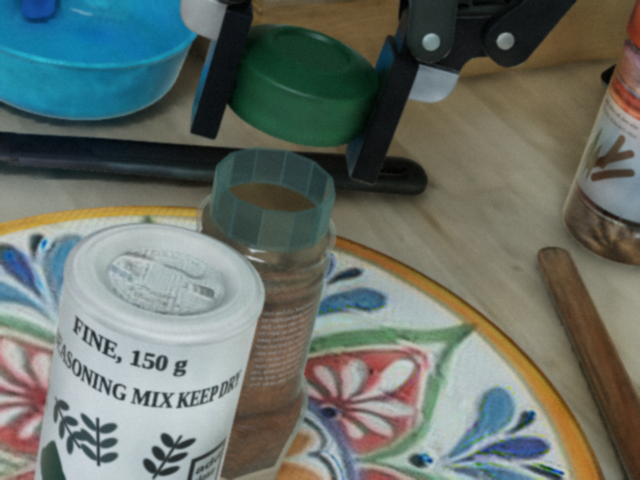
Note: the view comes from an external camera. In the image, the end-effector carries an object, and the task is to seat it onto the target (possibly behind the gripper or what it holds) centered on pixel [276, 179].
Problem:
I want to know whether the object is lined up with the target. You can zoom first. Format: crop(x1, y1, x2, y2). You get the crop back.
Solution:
crop(150, 0, 420, 270)
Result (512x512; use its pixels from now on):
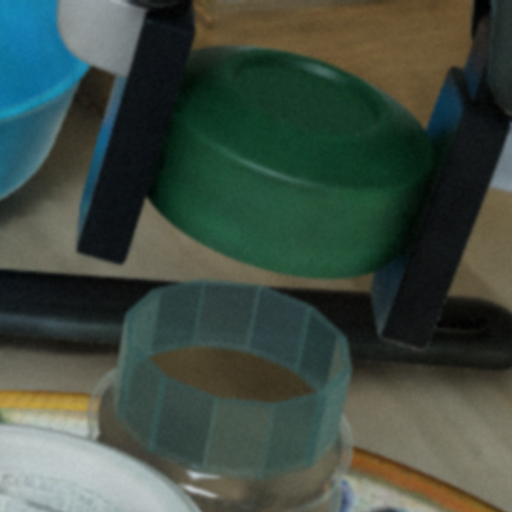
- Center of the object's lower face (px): [270, 205]
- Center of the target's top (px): [239, 340]
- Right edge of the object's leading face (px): [400, 245]
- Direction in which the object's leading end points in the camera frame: [-0.29, 0.80, 0.52]
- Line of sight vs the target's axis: 57°
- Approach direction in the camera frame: [-0.19, 0.80, 0.57]
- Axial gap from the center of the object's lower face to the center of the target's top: 21.3 mm
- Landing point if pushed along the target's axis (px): [245, 326]
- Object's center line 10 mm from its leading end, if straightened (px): [282, 145]
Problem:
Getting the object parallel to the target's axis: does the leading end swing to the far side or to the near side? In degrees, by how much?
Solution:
Far side, 3°
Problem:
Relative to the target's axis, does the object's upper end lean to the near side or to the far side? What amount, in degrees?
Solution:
Far side, 3°
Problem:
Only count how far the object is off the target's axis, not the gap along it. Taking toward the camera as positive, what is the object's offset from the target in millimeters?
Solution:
-4.2 mm
